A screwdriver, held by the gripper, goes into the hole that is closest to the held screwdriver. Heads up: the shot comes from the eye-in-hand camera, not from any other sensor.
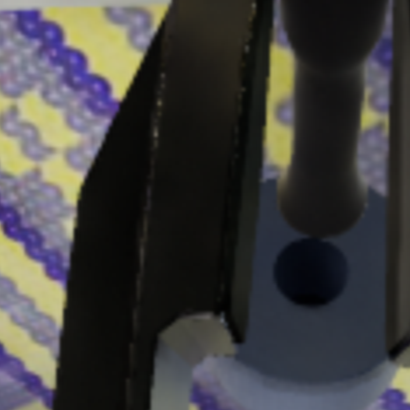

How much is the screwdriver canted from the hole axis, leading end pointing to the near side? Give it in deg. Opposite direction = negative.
0
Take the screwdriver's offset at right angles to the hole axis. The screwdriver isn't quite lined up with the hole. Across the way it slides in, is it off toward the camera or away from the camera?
toward
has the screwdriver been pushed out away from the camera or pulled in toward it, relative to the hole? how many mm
pulled in toward the camera, 4 mm
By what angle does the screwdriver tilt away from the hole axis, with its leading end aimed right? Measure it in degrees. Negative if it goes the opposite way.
1
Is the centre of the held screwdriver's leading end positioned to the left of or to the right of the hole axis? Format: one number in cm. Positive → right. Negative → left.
0.1
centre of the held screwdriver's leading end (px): (321, 199)
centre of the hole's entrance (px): (311, 271)
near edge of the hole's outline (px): (307, 306)
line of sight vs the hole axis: 24°
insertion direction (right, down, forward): [-0.01, 0.61, 0.79]
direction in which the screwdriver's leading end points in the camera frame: [0.01, 0.61, 0.79]
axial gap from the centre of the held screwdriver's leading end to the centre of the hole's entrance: 4.1 cm
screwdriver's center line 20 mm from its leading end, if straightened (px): (327, 138)
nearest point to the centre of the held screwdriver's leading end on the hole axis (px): (319, 177)
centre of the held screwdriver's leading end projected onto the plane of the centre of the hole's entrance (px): (312, 290)
